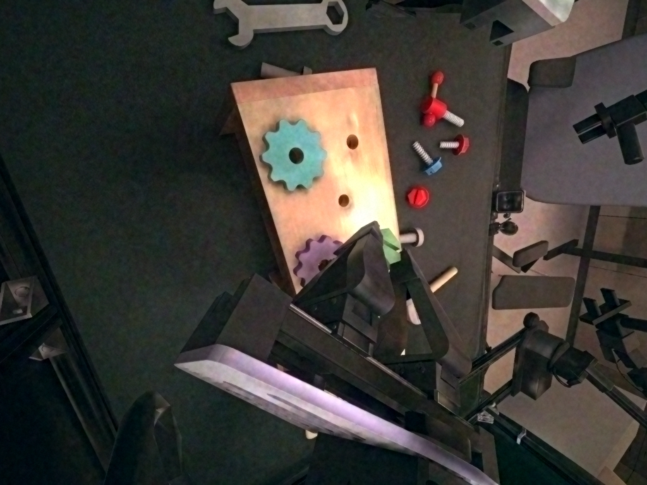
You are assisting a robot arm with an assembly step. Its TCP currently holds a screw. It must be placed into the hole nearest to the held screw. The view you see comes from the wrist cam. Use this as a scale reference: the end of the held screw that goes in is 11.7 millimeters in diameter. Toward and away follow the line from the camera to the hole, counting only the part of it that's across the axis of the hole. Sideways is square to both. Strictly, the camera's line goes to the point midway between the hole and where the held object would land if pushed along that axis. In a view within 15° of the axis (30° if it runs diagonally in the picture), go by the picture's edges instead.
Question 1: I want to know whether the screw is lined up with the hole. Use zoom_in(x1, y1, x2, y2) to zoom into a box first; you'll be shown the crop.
zoom_in(270, 210, 370, 310)
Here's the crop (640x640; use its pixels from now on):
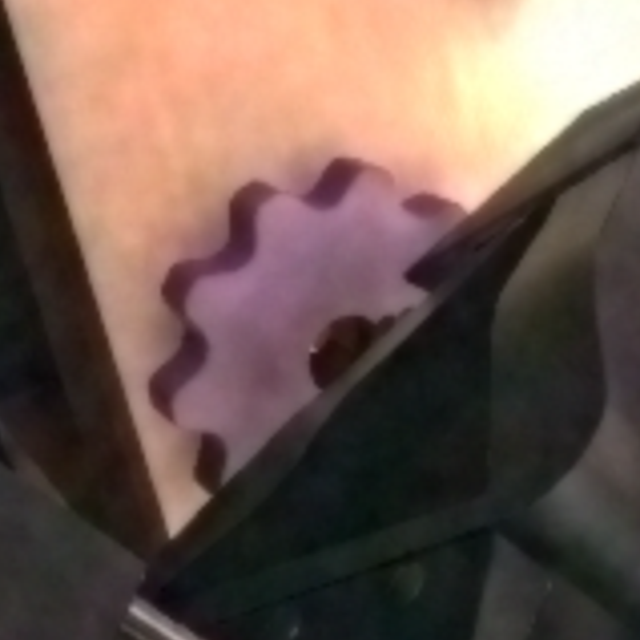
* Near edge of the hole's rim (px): (316, 339)
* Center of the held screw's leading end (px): (395, 355)
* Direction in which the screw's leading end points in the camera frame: [-0.65, 0.31, 0.70]
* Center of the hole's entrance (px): (348, 357)
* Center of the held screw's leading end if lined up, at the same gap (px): (391, 383)
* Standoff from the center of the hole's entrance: 12.3 mm
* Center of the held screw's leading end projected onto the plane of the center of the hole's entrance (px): (352, 330)
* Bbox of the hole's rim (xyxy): [309, 316, 386, 399]
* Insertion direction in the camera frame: [-0.46, -0.19, 0.87]
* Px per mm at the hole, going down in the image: 7.2
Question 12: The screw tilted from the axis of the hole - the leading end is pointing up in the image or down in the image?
Down
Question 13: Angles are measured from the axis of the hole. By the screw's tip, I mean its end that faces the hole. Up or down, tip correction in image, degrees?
Up 33°
